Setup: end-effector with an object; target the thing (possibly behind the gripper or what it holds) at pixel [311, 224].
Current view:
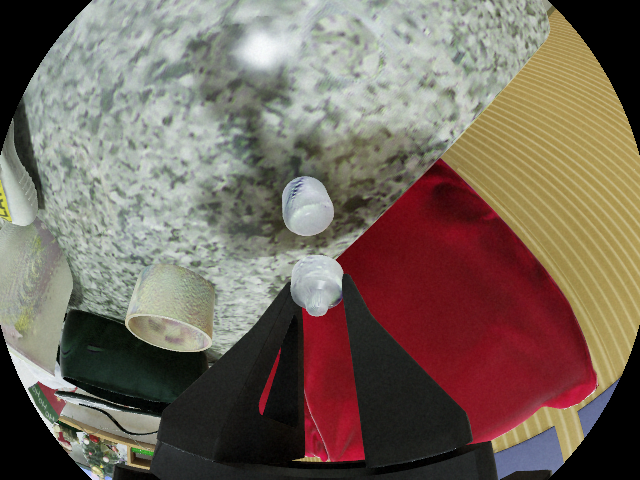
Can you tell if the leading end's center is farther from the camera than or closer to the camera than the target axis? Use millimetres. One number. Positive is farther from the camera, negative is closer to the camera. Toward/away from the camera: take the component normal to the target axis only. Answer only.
0.4
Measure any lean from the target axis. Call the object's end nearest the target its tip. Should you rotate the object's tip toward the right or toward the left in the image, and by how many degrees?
Toward the left, 10°
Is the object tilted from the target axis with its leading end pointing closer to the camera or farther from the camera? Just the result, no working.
Farther
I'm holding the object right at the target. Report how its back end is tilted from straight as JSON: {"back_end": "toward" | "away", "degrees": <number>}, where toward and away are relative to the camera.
{"back_end": "toward", "degrees": 10}
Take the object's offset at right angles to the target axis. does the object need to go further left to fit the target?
no
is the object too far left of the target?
yes
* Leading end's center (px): [317, 273]
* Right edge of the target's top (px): [326, 221]
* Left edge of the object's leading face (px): [292, 276]
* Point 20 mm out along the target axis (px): [317, 251]
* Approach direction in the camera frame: [-0.18, -0.69, 0.70]
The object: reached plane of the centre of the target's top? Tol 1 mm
No
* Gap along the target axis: 32.4 mm
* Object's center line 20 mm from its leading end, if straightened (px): [326, 312]
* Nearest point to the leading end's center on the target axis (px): [322, 271]
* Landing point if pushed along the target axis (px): [307, 226]
